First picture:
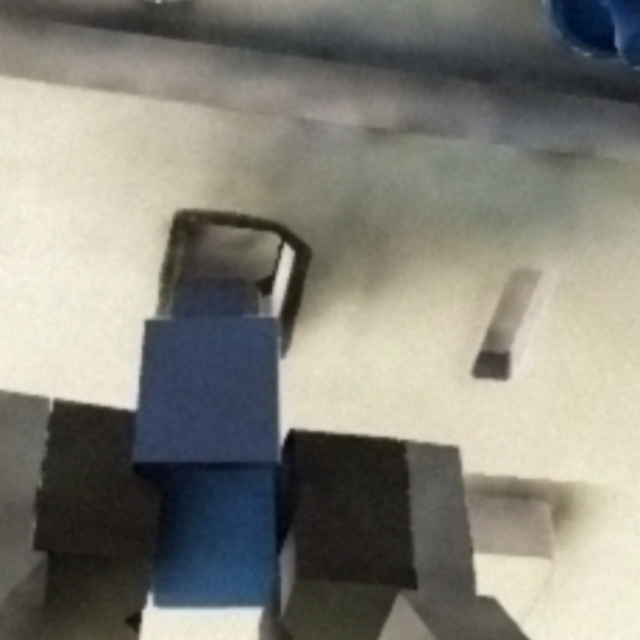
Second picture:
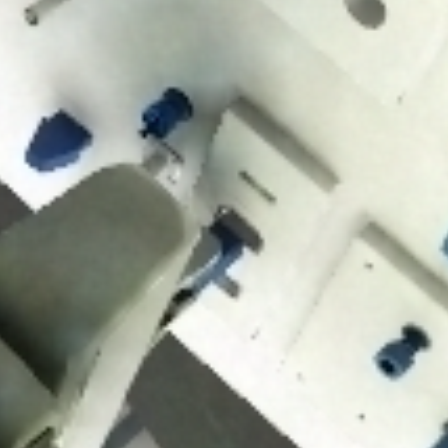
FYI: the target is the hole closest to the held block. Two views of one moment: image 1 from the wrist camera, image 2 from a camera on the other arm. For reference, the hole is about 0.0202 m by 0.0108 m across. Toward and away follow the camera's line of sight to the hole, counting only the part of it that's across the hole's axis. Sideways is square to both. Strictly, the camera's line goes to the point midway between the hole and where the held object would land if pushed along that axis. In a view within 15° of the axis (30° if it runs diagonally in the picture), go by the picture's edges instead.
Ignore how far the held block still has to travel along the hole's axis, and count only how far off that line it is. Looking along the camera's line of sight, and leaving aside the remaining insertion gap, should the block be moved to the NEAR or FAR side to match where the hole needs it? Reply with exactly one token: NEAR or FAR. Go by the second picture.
NEAR
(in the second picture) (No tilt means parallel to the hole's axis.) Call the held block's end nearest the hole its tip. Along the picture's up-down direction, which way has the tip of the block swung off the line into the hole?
Downward
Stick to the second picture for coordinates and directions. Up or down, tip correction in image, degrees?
Up 3°
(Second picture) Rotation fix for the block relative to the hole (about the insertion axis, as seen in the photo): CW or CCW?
CW
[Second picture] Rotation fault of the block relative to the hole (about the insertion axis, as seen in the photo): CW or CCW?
CCW
